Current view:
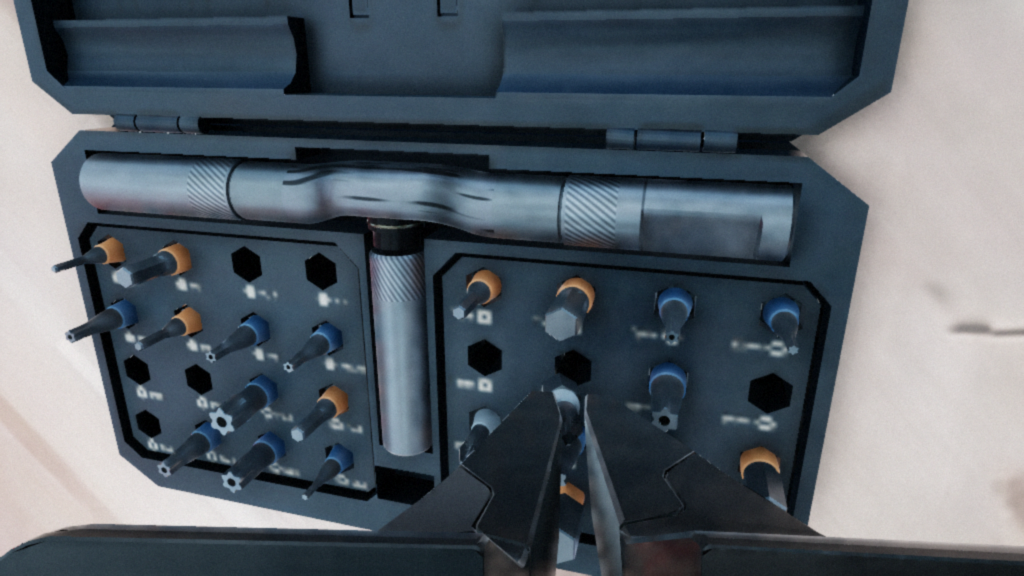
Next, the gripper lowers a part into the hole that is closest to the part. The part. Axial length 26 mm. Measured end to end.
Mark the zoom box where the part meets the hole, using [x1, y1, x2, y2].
[420, 310, 660, 550]
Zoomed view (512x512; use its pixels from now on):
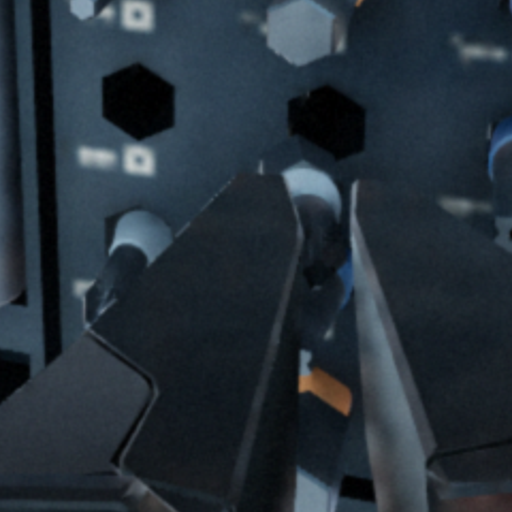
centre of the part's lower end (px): (295,172)
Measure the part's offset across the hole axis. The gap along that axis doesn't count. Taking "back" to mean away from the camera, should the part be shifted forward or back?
forward
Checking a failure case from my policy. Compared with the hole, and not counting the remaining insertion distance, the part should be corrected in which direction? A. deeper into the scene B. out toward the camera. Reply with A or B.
B
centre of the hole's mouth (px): (326,125)
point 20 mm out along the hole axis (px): (280,237)
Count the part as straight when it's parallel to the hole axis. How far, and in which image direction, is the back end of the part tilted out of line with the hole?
9° to the right
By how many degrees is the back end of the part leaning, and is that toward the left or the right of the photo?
9°, toward the right.
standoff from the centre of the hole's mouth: 5.4 mm
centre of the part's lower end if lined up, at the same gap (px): (315,152)
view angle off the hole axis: 28°
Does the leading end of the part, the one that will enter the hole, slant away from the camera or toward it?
away
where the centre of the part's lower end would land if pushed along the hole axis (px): (307,145)
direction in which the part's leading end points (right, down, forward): [0.01, -0.11, 0.99]
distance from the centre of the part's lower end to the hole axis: 2.8 mm
